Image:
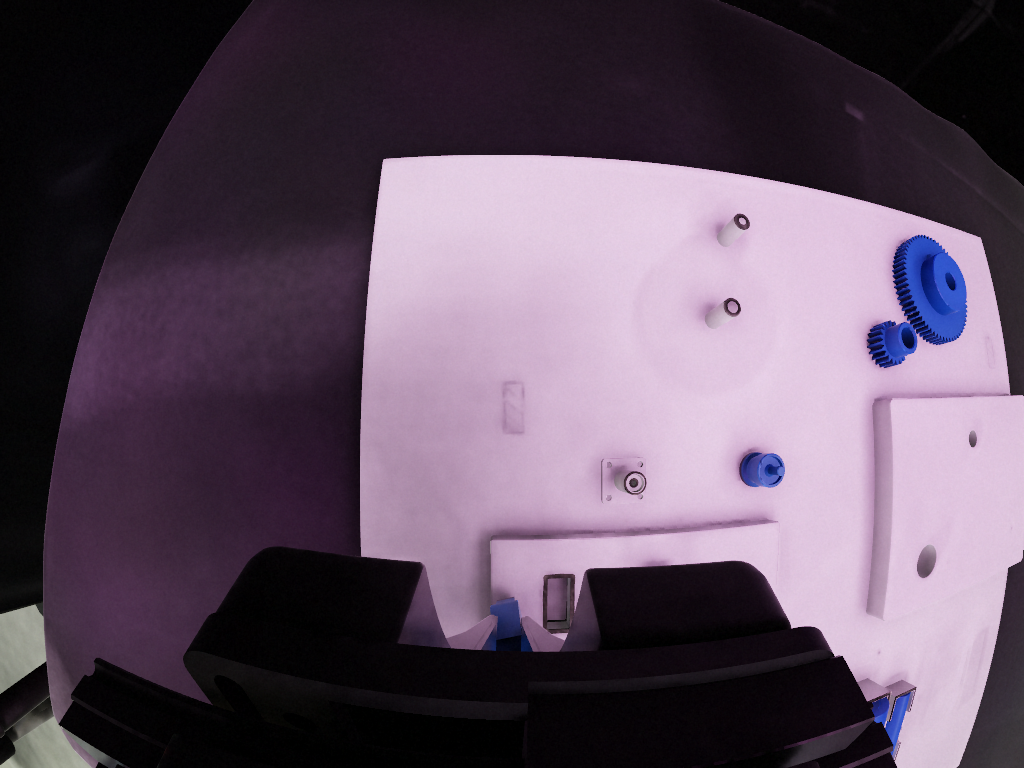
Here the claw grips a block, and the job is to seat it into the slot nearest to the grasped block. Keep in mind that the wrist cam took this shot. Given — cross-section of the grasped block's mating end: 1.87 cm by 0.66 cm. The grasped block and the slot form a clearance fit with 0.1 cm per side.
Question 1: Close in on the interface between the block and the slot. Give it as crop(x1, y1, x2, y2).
crop(400, 520, 600, 720)
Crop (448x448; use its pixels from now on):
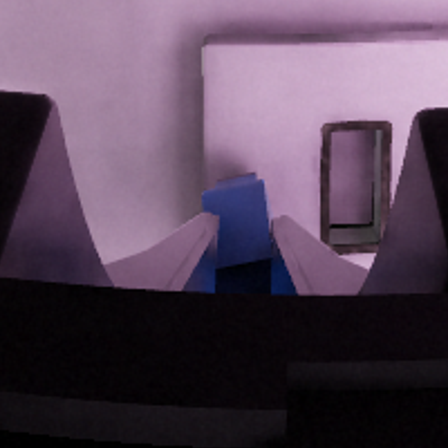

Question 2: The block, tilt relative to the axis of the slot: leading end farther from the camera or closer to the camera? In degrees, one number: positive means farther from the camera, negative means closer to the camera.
-0.2

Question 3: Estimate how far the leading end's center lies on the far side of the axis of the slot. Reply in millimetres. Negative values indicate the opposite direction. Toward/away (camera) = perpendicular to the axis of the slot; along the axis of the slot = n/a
2
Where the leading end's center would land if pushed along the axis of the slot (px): (249, 219)
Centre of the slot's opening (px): (355, 189)
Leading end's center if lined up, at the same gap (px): (358, 196)

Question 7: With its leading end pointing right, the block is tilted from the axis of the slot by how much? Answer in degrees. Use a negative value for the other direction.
1.4
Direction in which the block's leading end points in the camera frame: [0.00, 0.14, 0.99]
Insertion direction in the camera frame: [-0.02, 0.14, 0.99]

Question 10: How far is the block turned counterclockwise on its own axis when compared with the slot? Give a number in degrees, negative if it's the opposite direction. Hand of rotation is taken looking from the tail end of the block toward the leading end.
13.5

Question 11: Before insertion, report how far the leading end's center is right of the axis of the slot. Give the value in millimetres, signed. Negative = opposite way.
-18
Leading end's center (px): (249, 227)
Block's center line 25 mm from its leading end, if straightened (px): (253, 287)
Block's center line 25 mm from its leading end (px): (249, 289)

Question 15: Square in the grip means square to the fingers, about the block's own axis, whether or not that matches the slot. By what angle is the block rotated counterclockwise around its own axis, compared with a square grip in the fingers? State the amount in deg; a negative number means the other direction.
15.0
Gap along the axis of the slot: 4 mm
